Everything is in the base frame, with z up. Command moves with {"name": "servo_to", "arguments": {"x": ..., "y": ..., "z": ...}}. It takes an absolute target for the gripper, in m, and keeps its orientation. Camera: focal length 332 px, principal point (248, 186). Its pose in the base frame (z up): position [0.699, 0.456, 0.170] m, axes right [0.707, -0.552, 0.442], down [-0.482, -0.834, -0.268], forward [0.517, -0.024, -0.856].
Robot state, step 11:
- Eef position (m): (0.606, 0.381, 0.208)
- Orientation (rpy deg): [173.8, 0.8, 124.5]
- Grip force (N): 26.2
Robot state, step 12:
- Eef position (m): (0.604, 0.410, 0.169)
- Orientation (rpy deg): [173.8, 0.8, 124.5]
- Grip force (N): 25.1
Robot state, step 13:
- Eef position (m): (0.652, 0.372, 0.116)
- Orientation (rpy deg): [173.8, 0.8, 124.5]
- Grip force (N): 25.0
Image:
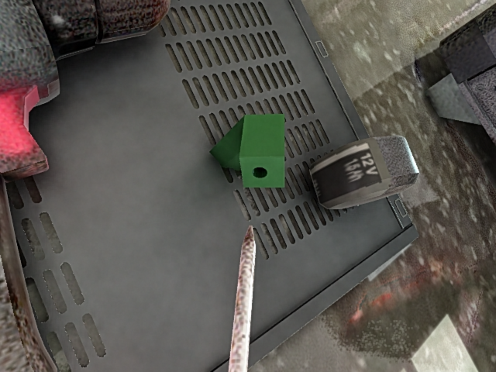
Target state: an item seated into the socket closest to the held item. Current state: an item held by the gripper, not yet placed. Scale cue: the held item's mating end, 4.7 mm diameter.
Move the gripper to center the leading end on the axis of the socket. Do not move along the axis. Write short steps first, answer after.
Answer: Now at (0.652, 0.372, 0.116)
Move by (0.001, -0.001, 0.001)
x: 0.652 + 0.001 = 0.653
y: 0.372 - 0.001 = 0.371
z: 0.116 + 0.001 = 0.117
=> {"name": "servo_to", "arguments": {"x": 0.653, "y": 0.371, "z": 0.117}}
